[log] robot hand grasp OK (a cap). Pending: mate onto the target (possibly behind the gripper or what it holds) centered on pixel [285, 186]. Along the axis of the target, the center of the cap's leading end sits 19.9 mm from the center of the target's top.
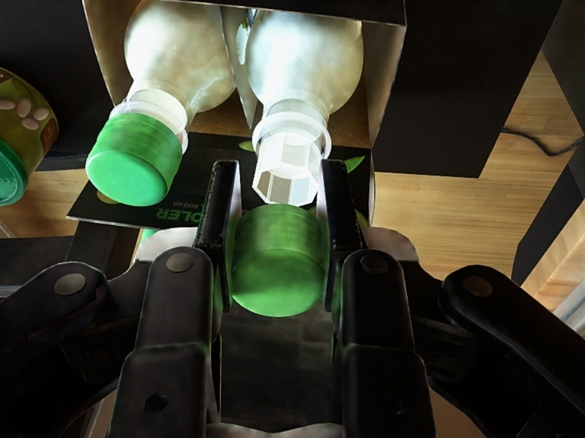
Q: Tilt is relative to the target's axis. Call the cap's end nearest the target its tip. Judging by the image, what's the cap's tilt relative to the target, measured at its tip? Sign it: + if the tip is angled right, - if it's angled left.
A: -5°

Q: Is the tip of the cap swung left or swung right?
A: It's swung left.

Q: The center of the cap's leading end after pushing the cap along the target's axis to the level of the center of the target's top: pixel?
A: (286, 187)

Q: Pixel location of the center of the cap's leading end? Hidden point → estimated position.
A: (278, 240)

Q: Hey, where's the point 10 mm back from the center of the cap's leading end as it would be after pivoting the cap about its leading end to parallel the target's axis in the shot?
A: (274, 270)

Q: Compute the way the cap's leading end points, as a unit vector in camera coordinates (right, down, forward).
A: [-0.01, -0.63, 0.77]

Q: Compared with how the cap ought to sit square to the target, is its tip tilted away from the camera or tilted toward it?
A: Away from the camera

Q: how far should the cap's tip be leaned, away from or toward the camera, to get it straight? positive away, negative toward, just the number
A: -13°
